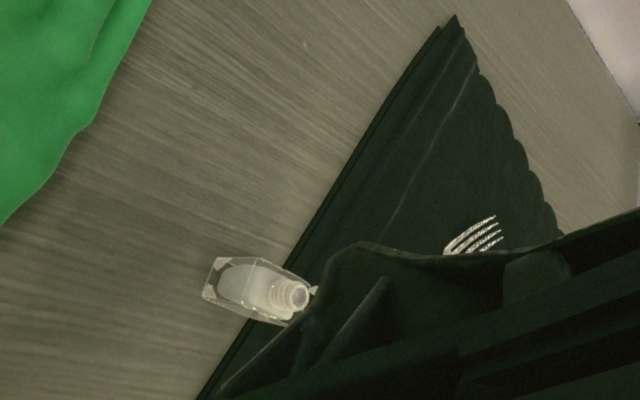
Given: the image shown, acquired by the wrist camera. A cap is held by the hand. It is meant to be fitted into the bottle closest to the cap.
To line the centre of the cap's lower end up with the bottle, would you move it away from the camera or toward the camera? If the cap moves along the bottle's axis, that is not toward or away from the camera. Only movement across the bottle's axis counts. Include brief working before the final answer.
Leading end at (311, 290), bottle at (299, 297)
Gap along the axis ≈ 1.5 mm
Pushed straight in, it lands at (308, 289)
Its miss has a component of 7.8 px away from the camera
Scale that way ≈ 1.93 px/mm
Offset = 7.8 / 1.93 = 4.0 mm
Final answer: toward

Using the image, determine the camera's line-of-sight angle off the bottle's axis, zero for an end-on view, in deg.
41

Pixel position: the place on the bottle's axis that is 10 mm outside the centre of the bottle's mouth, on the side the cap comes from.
(317, 299)
